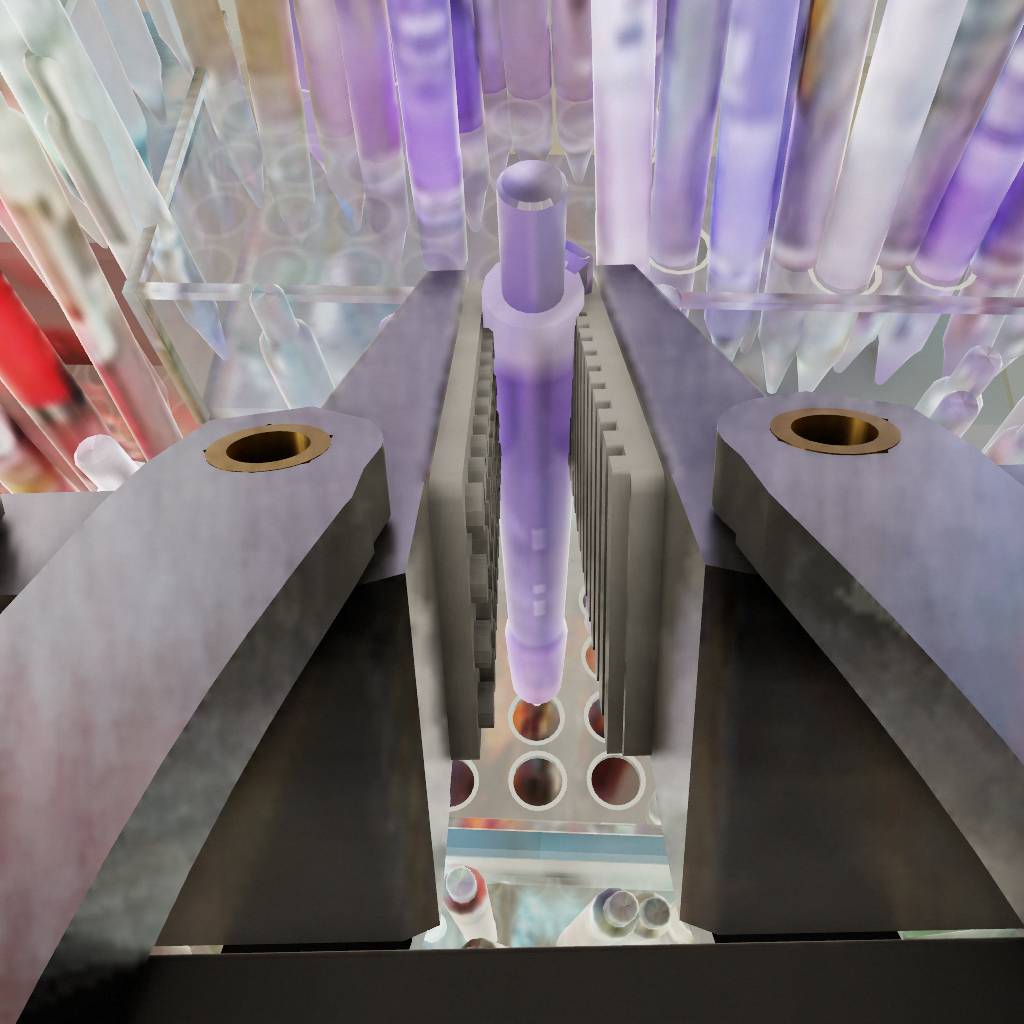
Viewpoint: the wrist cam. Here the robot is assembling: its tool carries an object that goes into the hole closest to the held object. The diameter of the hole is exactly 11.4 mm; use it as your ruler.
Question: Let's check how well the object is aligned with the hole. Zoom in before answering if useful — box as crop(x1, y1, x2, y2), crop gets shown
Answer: crop(450, 640, 610, 800)
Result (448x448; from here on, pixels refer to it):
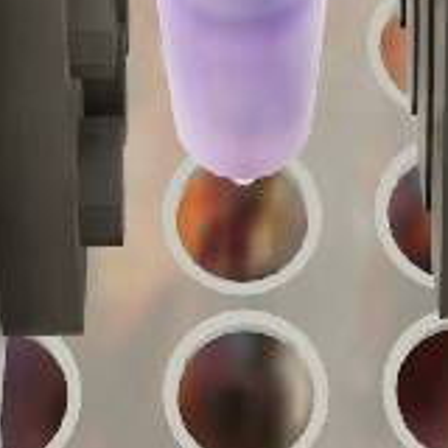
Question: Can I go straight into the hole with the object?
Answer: Yes. It's lined up and straight, so guide it straight in.
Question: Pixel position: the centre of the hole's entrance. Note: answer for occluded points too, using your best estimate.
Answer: (241, 214)
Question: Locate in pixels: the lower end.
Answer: (243, 176)
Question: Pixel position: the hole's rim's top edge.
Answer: (241, 148)
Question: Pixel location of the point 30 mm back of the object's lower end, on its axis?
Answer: (242, 47)
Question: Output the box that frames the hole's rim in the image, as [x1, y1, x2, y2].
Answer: [174, 148, 308, 281]
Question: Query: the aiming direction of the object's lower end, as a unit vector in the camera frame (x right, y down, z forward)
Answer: [0.03, 0.48, 0.88]
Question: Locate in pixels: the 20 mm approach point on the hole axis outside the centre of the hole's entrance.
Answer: (243, 147)
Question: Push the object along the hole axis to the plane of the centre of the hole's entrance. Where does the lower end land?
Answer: (242, 232)
